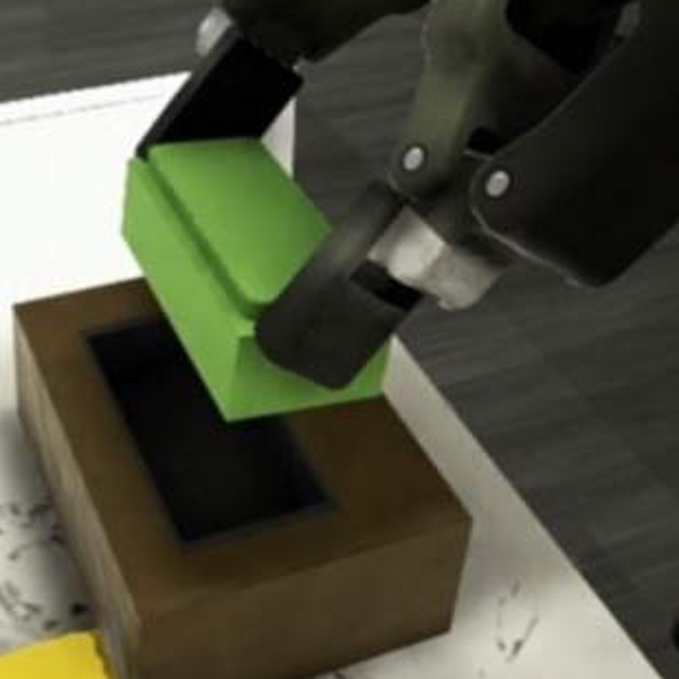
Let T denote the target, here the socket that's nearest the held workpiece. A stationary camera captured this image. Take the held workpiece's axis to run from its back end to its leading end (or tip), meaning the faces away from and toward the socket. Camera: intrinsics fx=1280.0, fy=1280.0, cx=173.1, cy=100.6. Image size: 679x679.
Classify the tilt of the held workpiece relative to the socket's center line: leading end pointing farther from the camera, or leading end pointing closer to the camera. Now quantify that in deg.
Closer, 5°

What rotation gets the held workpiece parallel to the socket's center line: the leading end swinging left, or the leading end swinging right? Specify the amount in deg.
Right, 4°

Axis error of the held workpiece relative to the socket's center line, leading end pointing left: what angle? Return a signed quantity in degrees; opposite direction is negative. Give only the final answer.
4

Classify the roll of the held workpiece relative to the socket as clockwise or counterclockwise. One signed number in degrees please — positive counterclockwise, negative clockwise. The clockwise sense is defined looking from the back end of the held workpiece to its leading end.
-1

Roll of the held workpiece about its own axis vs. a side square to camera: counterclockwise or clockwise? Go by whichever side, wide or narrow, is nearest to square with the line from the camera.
Counterclockwise

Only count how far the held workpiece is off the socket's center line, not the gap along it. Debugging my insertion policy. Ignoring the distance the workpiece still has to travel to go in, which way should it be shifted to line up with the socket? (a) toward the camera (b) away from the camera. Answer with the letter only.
b

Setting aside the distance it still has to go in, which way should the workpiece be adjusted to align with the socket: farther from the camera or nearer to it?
Farther
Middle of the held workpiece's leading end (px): x=239, y=308
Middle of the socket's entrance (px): x=198, y=413
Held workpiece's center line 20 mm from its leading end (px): x=252, y=226
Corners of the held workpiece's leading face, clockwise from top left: x=120, y=233, x=250, y=218, x=380, y=395, x=226, y=421
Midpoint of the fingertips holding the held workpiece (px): x=209, y=285
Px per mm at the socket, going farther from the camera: 3.2
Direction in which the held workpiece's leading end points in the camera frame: [-0.10, 0.89, 0.45]
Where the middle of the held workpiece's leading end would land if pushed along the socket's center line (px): x=231, y=428
